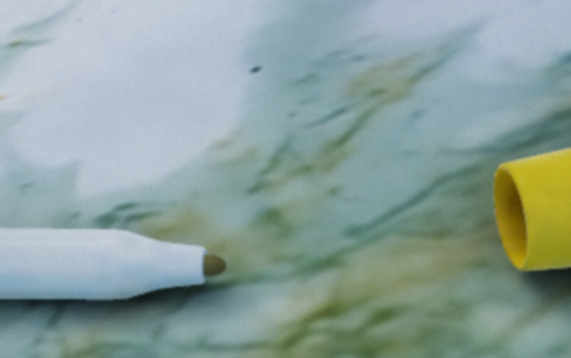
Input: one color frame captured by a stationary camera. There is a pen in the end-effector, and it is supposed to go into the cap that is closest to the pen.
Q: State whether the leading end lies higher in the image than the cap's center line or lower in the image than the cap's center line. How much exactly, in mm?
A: 0.3 mm lower
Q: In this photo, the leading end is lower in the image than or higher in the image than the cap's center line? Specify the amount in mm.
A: 0.3 mm lower
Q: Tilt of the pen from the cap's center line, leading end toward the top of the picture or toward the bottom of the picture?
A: Down
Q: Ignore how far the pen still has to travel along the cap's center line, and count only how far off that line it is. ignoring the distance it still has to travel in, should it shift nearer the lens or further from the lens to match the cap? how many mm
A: nearer the lens, 3.1 mm
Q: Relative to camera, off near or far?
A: Far
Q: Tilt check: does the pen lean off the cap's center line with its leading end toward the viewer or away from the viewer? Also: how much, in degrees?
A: 8° toward
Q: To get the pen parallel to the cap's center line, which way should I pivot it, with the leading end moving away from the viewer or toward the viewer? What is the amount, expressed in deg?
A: 8° away
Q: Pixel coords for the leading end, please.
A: [226, 265]
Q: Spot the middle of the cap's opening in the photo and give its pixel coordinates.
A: [510, 217]
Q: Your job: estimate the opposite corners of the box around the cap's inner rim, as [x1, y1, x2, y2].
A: [494, 170, 527, 265]
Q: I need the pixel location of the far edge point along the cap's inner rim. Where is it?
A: [497, 219]
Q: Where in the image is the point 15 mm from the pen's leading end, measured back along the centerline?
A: [98, 264]
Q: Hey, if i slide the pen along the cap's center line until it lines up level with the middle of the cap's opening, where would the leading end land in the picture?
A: [501, 222]
